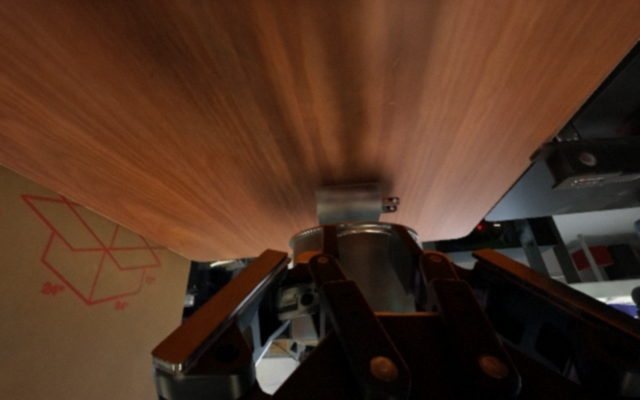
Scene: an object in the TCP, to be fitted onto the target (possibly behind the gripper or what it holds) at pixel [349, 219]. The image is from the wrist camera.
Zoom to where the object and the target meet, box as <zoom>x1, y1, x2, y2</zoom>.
<zoom>250, 170, 440, 360</zoom>
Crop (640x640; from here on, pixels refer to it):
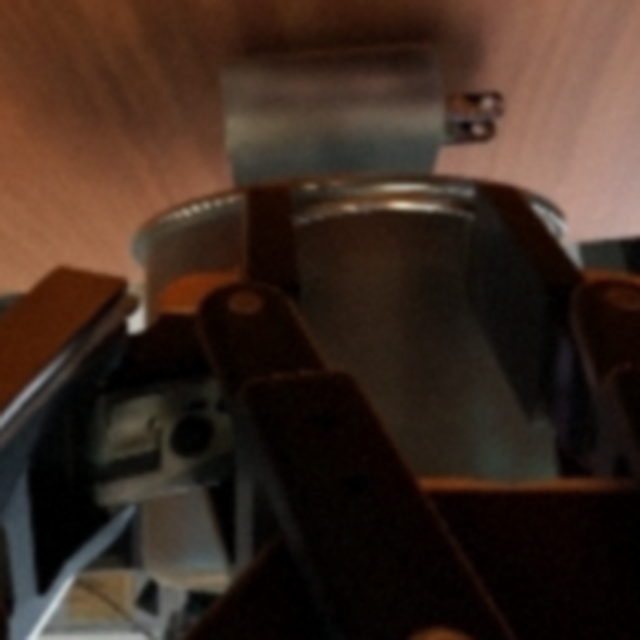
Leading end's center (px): (343, 240)
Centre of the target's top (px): (334, 167)
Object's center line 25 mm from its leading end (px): (351, 352)
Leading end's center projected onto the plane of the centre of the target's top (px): (337, 177)
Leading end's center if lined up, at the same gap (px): (340, 231)
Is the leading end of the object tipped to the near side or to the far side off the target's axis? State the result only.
Near side
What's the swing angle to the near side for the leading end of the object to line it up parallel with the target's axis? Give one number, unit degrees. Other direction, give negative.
-4
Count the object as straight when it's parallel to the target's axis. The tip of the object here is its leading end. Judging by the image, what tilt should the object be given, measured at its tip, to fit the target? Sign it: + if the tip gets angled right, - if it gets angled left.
-2°
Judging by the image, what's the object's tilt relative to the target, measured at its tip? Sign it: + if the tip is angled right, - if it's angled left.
2°
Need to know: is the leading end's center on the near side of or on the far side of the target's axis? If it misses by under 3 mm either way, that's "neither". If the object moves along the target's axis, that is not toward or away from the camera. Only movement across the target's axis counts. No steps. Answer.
Far side
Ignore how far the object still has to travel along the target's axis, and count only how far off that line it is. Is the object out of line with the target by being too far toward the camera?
No
